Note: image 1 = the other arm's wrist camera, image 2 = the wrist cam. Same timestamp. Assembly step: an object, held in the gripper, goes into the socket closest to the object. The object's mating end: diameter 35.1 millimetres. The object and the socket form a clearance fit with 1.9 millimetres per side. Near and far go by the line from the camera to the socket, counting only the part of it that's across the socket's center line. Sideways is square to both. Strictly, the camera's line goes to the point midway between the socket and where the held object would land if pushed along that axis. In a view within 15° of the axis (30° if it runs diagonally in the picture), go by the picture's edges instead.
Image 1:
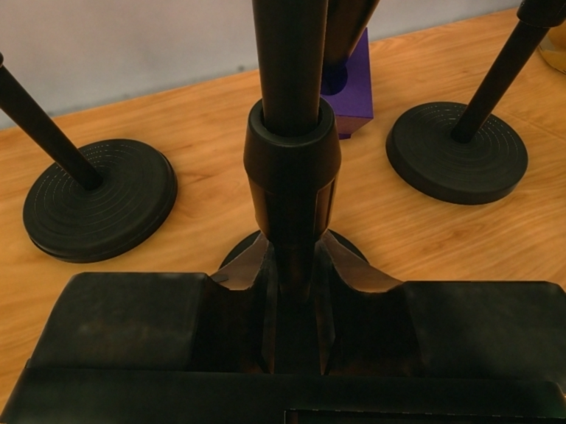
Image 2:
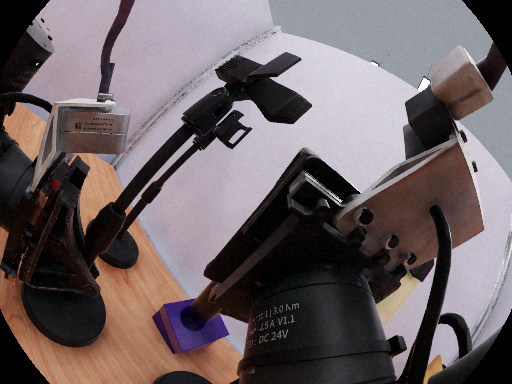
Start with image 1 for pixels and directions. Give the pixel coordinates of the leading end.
(324, 53)
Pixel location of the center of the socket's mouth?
(325, 71)
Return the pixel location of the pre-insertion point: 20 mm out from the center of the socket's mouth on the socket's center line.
(336, 55)
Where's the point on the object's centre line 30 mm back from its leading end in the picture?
(338, 20)
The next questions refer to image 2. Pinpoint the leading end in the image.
(199, 313)
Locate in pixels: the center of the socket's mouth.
(193, 318)
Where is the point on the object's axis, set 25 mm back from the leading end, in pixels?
(207, 306)
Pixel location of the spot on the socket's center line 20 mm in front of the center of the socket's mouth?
(198, 314)
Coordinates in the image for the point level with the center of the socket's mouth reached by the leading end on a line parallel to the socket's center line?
(197, 314)
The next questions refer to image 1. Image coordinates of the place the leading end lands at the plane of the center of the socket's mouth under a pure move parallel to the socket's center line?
(320, 60)
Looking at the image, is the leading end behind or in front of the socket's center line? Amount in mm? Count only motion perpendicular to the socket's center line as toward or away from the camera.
Behind, 4.6 mm
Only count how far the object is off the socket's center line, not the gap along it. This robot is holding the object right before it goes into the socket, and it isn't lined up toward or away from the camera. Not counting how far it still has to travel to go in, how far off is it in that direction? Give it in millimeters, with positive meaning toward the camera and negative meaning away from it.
-4.6 mm
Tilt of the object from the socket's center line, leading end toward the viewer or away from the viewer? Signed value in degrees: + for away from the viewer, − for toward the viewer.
0
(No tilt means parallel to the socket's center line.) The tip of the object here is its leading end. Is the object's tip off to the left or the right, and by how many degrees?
The right, 9°
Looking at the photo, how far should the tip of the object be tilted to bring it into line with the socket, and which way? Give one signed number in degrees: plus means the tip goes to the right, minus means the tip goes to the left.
-9°
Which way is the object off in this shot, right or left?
It's off to the left.
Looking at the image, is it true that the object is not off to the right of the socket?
Yes
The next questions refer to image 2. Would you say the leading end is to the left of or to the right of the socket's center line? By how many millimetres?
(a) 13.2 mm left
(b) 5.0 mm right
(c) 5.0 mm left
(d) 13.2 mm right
b
